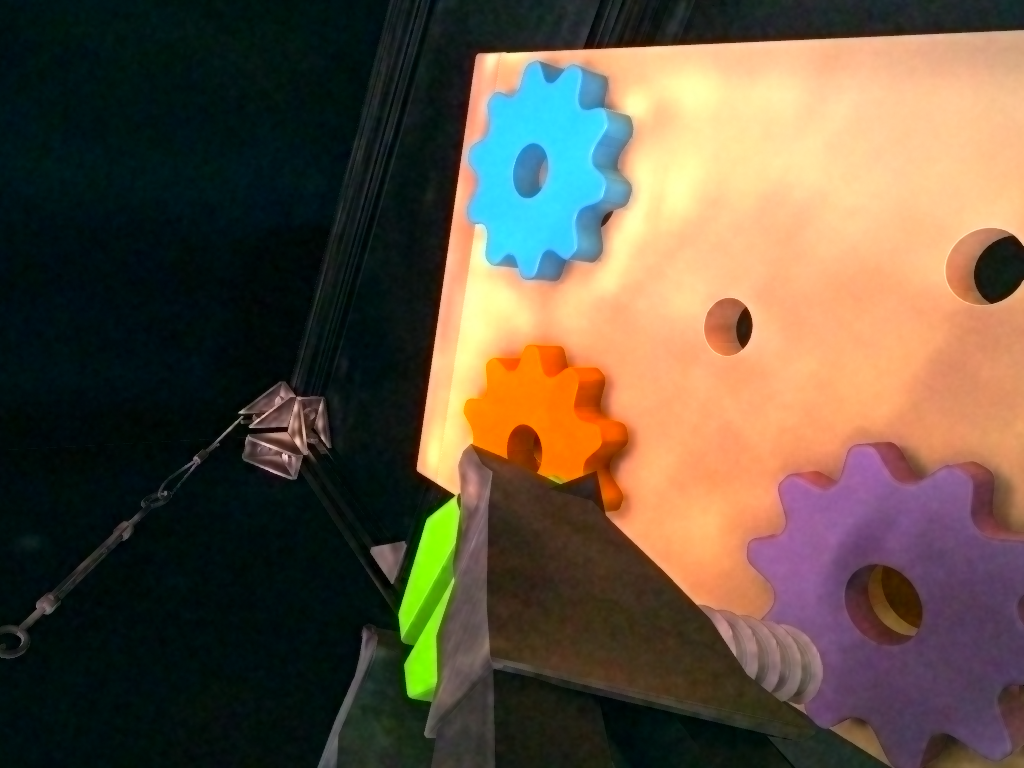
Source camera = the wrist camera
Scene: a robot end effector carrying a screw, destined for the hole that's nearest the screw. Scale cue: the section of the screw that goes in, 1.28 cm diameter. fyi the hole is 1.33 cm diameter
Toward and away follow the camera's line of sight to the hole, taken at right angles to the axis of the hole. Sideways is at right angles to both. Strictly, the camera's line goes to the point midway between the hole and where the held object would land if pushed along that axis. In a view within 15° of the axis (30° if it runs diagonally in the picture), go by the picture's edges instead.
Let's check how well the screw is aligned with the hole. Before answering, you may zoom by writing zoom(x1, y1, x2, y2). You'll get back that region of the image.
zoom(690, 488, 970, 768)
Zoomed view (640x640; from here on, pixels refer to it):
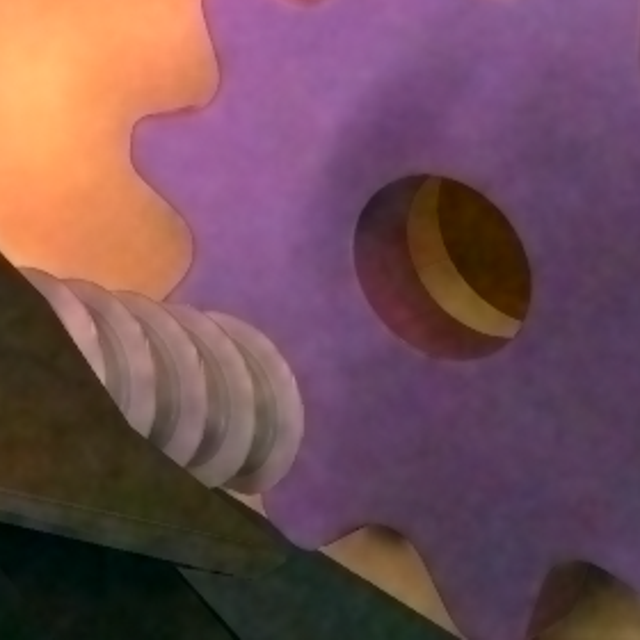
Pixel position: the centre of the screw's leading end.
(250, 408)
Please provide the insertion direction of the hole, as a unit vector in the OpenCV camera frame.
[0.77, -0.01, 0.64]
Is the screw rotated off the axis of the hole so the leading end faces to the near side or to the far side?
Near side
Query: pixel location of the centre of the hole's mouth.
(437, 267)
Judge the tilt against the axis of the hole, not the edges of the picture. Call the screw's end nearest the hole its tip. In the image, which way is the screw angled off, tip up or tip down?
Tip down
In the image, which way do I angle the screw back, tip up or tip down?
Tip up
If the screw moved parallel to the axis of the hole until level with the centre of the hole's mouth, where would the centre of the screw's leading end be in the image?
(429, 335)
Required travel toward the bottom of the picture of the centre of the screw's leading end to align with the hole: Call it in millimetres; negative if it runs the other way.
-4.1
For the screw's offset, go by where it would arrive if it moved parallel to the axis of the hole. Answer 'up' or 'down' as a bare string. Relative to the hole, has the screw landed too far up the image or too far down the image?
down
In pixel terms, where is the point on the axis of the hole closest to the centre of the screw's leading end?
(258, 332)
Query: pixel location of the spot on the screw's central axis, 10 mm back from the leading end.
(132, 382)
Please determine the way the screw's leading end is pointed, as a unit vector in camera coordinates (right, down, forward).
[0.88, 0.29, 0.38]
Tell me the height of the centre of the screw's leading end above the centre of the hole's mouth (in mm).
24.1 mm
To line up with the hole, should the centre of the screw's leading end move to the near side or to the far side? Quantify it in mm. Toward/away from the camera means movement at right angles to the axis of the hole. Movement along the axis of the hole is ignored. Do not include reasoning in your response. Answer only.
Near side, 3.2 mm
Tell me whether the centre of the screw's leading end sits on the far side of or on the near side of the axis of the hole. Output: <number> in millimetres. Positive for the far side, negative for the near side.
+3.2
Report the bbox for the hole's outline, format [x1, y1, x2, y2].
[354, 175, 528, 360]
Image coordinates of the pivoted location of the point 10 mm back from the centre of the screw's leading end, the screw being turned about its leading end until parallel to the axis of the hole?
(162, 444)
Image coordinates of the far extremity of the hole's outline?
(363, 297)
